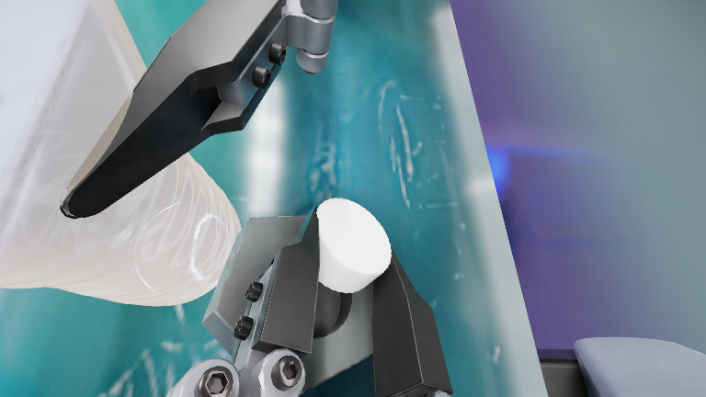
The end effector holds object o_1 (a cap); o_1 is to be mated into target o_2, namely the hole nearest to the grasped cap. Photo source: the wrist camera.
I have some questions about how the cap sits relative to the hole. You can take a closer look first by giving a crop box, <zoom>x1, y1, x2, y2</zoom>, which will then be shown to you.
<zoom>160, 140, 400, 380</zoom>
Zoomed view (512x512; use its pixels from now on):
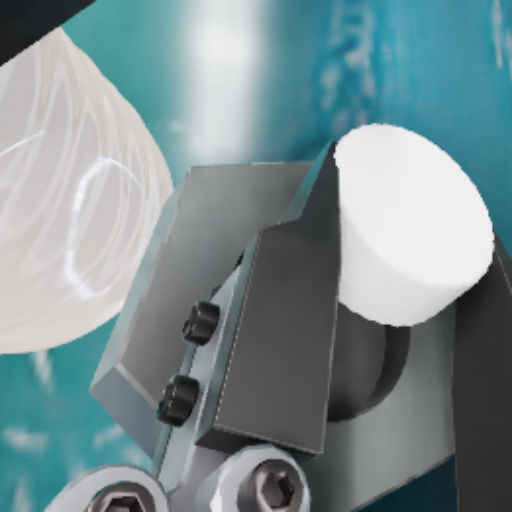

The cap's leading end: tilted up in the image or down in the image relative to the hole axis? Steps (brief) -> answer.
Leading end at [377, 239]
10 mm back along its center line: [405, 212]
If it were straight, that would be at [405, 218]
The difference has a component of 5.3 px up in the image
At about 5.27 px/mm, that's 5.3 / 5.27 = 1.0 mm
Its tail end leans asin(1.0 / 10) = 6° that way, so its leading end points down in the image
Answer: Down

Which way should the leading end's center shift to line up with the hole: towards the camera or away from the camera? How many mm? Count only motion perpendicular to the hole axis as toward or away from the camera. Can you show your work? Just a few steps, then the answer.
Leading end at [377, 239], hole at [326, 309]
Gap along the axis ≈ 8.4 mm
Pushed straight in, it lands at [355, 255]
Its miss has a component of 53.3 px away from the camera
Scale that way ≈ 4.1 px/mm
Offset = 53.3 / 4.1 = 13.0 mm
Answer: Towards, 13.0 mm

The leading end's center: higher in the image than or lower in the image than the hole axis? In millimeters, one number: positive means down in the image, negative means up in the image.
-5.6

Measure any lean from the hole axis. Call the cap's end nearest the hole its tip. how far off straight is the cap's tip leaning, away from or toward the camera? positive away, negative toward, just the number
-5°
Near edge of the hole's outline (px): [245, 369]
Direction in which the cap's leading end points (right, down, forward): [-0.57, 0.62, 0.53]
